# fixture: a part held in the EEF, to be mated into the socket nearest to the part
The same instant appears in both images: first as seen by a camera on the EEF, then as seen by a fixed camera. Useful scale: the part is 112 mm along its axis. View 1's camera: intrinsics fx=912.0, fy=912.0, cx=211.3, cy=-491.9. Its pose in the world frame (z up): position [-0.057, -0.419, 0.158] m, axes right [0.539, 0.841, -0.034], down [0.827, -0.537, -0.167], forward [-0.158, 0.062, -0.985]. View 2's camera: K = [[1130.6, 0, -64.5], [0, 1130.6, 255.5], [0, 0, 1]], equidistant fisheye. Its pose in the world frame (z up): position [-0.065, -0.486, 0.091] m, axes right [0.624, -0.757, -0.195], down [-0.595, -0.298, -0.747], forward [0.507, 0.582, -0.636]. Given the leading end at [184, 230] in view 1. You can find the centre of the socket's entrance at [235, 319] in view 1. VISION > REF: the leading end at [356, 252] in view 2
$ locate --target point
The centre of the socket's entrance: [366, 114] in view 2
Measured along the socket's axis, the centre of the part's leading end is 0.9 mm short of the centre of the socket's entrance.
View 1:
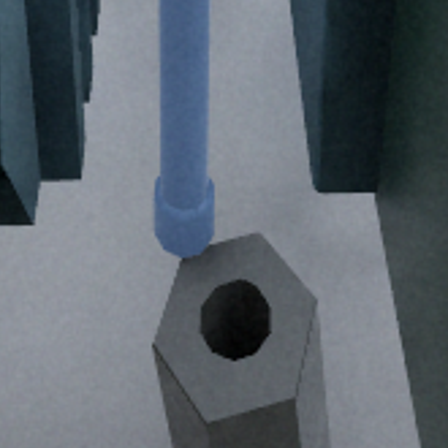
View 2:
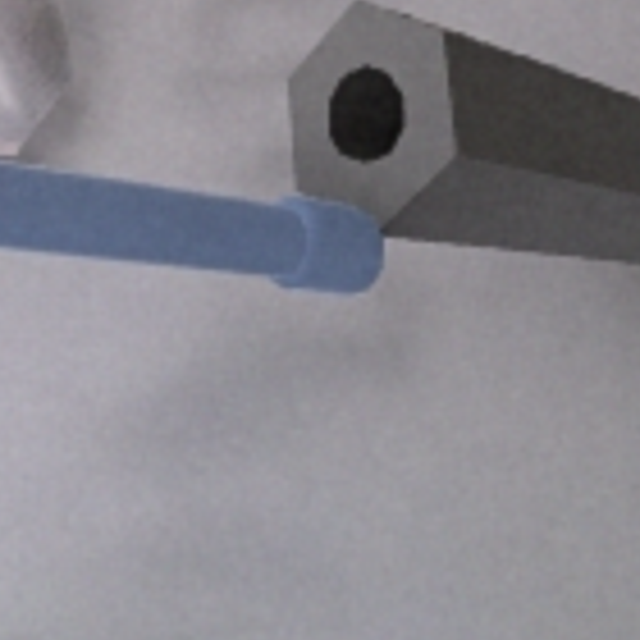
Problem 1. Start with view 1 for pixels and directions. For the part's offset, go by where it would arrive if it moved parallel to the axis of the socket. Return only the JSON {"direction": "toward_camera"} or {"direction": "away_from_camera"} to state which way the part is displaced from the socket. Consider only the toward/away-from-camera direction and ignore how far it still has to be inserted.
{"direction": "away_from_camera"}
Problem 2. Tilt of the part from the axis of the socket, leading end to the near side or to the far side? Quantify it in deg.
1.4° to the far side
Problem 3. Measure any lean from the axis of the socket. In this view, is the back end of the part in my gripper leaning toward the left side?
No
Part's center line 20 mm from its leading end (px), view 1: [182, 119]
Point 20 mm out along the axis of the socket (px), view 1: [218, 205]
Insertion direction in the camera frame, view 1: [0.10, 0.93, 0.36]
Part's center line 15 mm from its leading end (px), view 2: [207, 228]
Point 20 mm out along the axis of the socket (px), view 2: [177, 75]
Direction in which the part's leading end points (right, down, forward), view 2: [0.90, 0.11, 0.41]
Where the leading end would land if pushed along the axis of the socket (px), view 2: [363, 252]
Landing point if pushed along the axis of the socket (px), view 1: [185, 235]
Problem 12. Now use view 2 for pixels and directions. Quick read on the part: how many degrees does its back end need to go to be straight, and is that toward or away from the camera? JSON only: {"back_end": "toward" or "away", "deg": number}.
{"back_end": "toward", "deg": 4.8}
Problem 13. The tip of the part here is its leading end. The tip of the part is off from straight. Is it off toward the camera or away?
toward
